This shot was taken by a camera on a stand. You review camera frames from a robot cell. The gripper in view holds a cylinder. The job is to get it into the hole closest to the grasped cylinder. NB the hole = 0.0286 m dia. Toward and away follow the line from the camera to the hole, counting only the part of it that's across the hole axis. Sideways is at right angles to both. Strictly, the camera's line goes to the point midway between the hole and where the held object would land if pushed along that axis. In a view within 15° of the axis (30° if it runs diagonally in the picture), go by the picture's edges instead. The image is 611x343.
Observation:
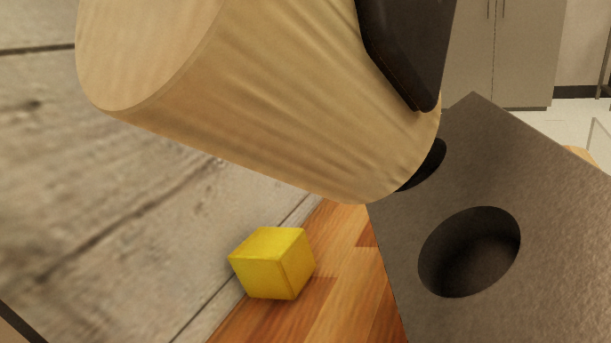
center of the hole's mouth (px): (465, 248)
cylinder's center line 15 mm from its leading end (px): (292, 66)
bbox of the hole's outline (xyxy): [417, 206, 520, 297]
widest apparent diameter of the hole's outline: 112 px
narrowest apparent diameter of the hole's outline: 80 px
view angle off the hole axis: 45 deg
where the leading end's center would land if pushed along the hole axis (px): (465, 257)
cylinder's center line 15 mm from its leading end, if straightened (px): (297, 31)
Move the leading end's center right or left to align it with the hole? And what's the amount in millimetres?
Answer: 1.4 mm right
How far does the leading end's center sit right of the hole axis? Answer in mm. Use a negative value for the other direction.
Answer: -1.4
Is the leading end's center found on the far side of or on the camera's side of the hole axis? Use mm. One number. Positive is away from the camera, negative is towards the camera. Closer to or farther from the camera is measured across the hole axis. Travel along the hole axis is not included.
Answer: -2.5
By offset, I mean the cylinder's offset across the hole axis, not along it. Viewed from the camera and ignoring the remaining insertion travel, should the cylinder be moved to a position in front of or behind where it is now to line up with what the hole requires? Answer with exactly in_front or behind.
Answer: behind
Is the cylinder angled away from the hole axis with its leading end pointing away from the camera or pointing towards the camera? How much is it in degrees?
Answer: 27 deg away
